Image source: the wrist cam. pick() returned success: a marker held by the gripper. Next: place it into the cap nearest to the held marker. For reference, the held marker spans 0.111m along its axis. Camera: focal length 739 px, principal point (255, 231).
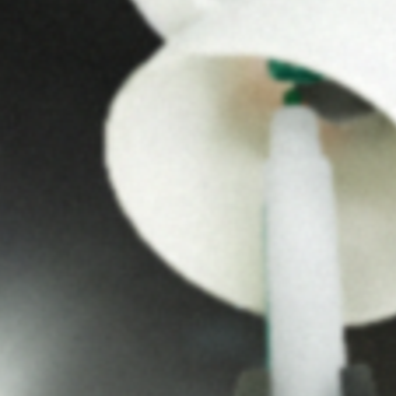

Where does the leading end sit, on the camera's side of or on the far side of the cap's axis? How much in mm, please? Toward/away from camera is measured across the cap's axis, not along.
Hard to tell from this view: probably between 5.0 mm to the camera's side and 10.0 mm to the far side. A closer look or another angle would help.

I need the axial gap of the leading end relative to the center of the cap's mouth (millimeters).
2.8

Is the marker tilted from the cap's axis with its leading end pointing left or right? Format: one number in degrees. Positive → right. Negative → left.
-4

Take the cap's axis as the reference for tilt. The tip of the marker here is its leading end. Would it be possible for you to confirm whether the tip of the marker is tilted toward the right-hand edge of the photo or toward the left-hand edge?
It is tilted toward the left-hand edge.

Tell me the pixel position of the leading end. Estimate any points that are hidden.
(292, 90)

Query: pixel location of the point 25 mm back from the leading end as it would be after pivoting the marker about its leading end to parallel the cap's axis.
(288, 186)

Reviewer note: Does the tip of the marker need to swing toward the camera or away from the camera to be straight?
The tip needs to swing 15° toward the camera.

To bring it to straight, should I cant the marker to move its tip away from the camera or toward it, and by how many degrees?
Tip toward the camera, 15°

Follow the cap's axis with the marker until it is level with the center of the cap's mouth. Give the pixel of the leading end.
(292, 79)

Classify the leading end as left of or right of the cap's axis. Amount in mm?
1.8 mm left

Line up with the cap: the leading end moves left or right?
Right

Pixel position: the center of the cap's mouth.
(299, 75)
